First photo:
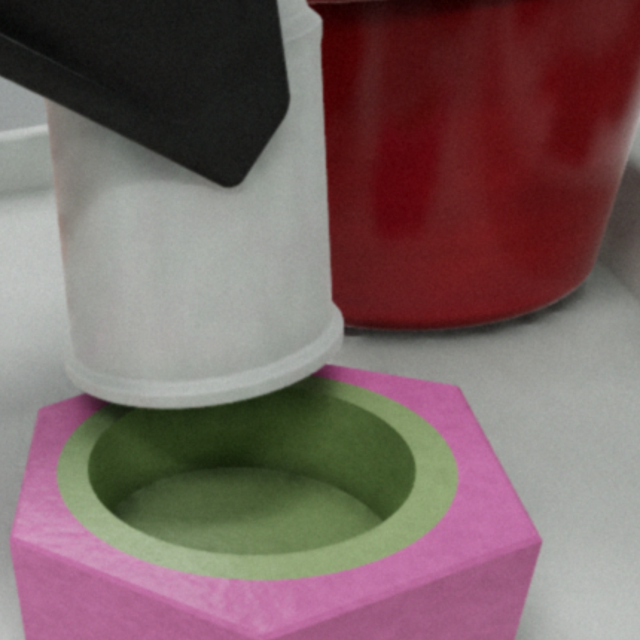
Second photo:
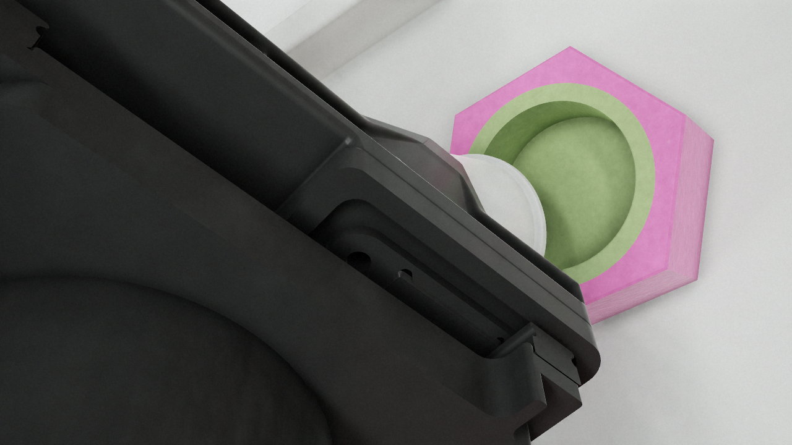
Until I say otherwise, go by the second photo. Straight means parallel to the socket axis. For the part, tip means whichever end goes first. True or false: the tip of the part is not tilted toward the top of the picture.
False
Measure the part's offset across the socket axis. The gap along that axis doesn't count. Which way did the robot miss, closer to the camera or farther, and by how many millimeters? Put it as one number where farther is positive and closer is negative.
+13 mm
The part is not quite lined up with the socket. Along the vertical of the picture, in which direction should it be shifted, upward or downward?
Upward
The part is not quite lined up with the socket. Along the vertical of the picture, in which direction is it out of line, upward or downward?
Downward
